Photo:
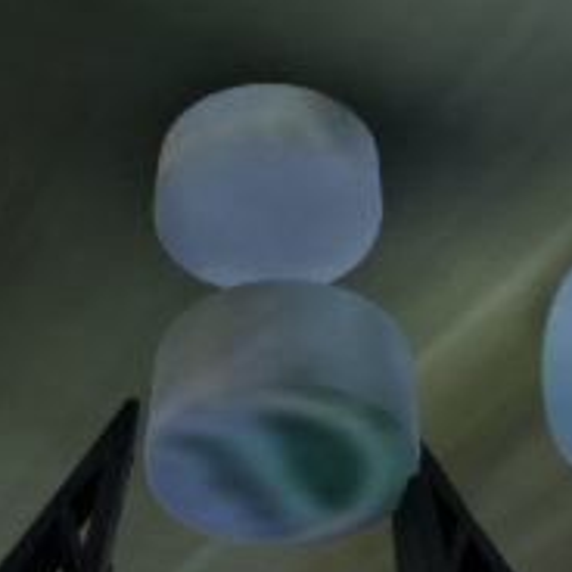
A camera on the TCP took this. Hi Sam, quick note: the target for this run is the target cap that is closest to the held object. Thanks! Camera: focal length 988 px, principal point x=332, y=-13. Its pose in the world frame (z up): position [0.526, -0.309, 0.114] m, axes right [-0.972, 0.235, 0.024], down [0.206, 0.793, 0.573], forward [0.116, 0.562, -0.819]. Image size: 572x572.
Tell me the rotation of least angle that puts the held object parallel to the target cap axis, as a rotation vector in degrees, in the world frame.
[-4, 1, 0]

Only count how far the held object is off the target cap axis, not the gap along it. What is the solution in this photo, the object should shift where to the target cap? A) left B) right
A

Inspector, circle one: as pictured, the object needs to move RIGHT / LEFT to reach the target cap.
Left

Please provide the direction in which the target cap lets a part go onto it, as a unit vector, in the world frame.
[0.00, 0.00, -1.00]

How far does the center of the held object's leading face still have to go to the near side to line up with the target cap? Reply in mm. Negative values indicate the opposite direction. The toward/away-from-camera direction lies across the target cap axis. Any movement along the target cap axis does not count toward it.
0.2

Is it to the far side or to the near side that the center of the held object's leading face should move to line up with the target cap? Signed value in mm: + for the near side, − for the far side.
0.2

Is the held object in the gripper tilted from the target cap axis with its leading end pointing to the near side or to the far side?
Far side

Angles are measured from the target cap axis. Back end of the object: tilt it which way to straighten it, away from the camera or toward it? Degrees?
Away from the camera, 4°

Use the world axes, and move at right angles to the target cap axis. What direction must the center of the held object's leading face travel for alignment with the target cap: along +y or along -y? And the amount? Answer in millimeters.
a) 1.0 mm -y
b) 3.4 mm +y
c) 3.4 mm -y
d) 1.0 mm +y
a
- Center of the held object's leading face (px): x=284, y=366
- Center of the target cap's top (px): x=267, y=225
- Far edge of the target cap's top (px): x=266, y=298
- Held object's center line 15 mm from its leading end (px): x=282, y=475
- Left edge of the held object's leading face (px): x=156, y=365
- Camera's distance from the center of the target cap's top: 15.1 cm
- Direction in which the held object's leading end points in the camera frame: [-0.03, -0.51, 0.86]
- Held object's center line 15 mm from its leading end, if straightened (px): x=282, y=480
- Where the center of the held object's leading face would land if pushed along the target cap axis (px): x=287, y=226
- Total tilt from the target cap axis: 4°
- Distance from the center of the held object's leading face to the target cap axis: 2.9 mm
